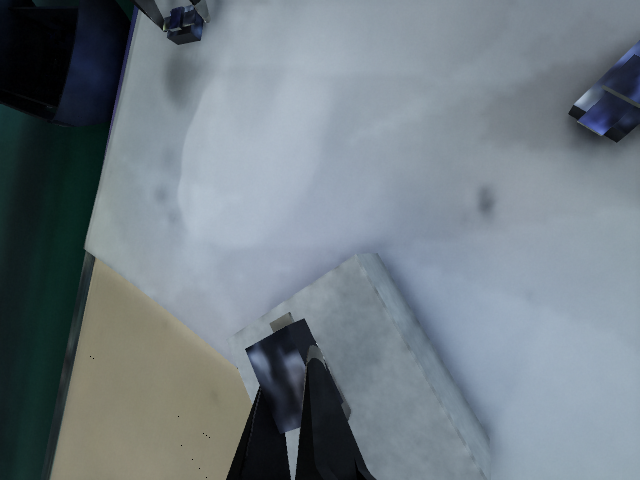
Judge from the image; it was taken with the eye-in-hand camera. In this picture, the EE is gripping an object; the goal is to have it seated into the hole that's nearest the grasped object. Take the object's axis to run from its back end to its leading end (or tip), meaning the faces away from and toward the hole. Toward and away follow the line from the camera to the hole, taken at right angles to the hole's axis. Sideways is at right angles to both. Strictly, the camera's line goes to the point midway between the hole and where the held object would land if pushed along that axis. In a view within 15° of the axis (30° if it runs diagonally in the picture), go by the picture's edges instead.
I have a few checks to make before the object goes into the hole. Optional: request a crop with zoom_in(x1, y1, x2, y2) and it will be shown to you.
zoom_in(230, 150, 560, 480)
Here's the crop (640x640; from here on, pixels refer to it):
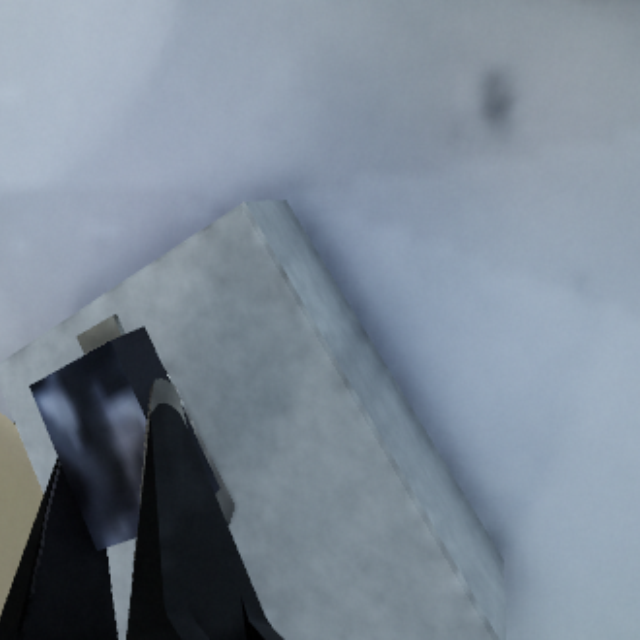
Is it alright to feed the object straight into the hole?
No. Tilt the object's back end 3° to the near side, pivoting on its leading end. Twist it 2° counterclockwise, as seen from its back end. Shift the object 8.6 mm toward the bottom of the picture and 24.7 mm to the far side. Then slide it straight in.
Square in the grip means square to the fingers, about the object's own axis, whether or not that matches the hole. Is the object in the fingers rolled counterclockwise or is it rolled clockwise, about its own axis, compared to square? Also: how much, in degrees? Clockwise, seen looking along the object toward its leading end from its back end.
1° clockwise
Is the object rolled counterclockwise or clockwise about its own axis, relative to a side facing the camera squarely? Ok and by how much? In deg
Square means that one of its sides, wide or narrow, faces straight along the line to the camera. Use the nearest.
7° clockwise
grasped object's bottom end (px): [149, 415]
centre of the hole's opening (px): [169, 461]
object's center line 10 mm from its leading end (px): [113, 440]
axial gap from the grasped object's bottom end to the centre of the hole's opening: 30.8 mm
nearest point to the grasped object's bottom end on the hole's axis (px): [84, 532]
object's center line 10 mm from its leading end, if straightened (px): [115, 438]
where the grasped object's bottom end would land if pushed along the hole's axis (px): [223, 366]
